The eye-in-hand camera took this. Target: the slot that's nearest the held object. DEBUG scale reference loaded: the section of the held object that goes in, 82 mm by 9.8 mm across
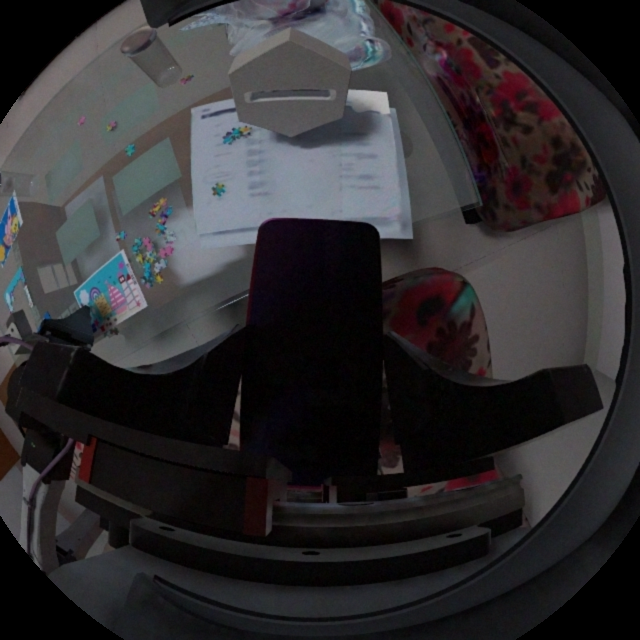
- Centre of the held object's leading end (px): (319, 221)
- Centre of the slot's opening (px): (290, 94)
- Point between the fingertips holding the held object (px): (314, 327)
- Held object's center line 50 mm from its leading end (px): (316, 289)
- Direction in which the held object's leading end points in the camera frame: [0.04, -0.98, 0.21]
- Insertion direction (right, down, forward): [-0.04, -0.99, 0.12]
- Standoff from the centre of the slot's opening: 172 mm
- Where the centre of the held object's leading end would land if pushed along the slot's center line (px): (312, 86)
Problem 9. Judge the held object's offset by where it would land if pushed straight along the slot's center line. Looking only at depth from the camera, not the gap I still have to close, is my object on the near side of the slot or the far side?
It's on the near side.
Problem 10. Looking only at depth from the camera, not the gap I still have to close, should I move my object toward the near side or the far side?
Toward the far side.
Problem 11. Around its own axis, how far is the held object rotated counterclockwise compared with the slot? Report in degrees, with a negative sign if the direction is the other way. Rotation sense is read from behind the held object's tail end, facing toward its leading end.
+2
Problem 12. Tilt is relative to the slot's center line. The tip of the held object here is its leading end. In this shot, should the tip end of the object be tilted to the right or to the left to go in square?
It should be tilted to the left.
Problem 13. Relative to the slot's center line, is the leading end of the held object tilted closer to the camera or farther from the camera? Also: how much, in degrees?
Farther, 5°
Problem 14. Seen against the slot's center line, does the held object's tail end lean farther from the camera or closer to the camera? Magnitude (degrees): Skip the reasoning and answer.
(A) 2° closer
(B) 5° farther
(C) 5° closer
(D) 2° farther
C
